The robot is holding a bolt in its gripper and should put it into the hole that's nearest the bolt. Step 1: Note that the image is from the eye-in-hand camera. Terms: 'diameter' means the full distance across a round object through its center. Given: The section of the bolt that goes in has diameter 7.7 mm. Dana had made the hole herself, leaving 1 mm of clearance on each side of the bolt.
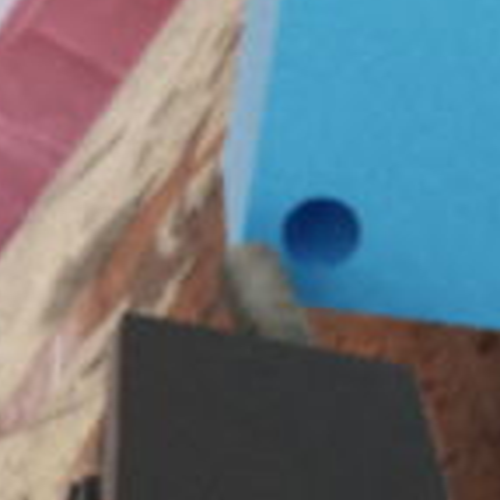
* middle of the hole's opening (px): (321, 233)
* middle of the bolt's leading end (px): (248, 266)
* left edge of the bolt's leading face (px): (217, 274)
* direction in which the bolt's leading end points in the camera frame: [-0.20, -0.51, 0.84]
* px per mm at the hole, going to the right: 8.1
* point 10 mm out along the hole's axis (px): (329, 272)
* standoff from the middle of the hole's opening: 5 mm
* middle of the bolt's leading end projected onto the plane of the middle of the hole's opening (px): (246, 247)
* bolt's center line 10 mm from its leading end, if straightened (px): (252, 308)
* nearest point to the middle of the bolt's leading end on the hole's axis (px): (325, 251)
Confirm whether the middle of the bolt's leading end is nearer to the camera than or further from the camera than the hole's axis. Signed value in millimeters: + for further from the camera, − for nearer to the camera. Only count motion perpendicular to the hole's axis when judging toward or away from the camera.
0
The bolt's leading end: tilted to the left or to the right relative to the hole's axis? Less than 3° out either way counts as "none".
left
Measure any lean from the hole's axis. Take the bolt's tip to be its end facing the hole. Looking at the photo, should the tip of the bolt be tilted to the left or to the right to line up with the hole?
To the right.
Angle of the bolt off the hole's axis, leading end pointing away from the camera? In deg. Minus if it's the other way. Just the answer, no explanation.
-13
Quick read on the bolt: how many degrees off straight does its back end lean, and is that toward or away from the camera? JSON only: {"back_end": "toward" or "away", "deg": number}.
{"back_end": "away", "deg": 13}
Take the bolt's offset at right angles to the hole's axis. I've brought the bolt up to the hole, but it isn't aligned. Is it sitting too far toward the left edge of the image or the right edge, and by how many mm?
The left edge, 9 mm
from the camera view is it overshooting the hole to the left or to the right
to the left
